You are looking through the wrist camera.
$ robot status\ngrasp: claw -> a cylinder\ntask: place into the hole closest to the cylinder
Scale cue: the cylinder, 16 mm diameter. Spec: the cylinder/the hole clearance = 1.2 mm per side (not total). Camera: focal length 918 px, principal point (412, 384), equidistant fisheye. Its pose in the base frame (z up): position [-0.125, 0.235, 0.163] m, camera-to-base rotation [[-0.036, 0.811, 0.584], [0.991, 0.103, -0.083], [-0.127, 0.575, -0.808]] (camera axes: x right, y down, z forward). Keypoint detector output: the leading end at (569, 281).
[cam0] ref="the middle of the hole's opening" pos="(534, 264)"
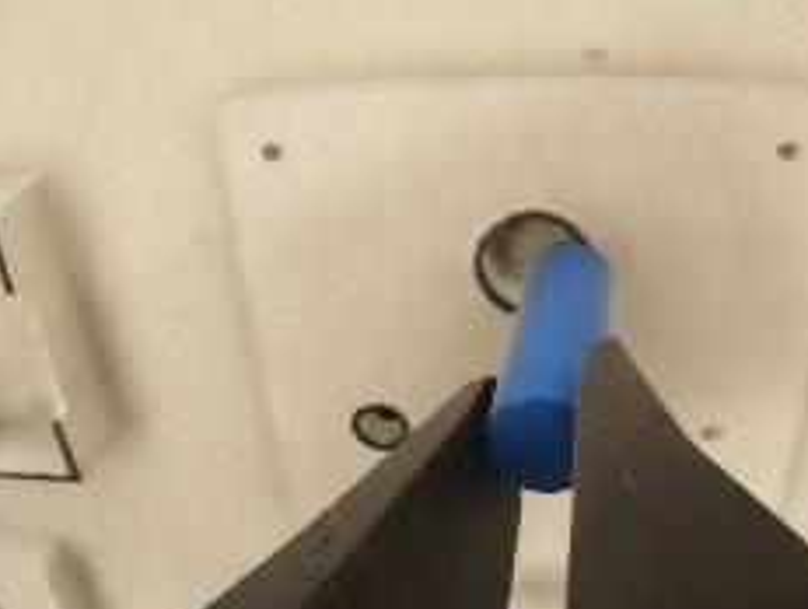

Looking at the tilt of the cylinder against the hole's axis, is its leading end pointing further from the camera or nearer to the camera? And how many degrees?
3 degrees further

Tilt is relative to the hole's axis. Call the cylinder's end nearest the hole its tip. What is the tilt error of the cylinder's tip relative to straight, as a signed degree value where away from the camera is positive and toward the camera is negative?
+3°

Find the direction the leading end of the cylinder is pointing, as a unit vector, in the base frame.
[0.04, 0.09, -1.00]

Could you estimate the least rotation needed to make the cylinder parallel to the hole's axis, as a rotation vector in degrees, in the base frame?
[-5, 2, 0]

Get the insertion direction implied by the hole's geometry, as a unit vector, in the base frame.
[0.00, 0.00, -1.00]

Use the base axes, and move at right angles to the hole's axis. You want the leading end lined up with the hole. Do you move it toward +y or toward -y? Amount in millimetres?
6.3 mm -y

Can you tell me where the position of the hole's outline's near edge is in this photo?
(533, 218)

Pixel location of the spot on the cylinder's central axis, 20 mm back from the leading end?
(561, 337)

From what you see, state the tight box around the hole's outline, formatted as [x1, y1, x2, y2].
[483, 218, 584, 308]

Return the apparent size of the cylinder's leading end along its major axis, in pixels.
90

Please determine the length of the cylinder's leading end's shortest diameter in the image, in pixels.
81

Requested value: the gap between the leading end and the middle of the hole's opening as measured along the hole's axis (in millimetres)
5.6

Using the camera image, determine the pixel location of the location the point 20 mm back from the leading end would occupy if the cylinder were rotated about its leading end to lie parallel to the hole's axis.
(571, 342)

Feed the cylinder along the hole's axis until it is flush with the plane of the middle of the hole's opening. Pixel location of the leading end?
(569, 266)
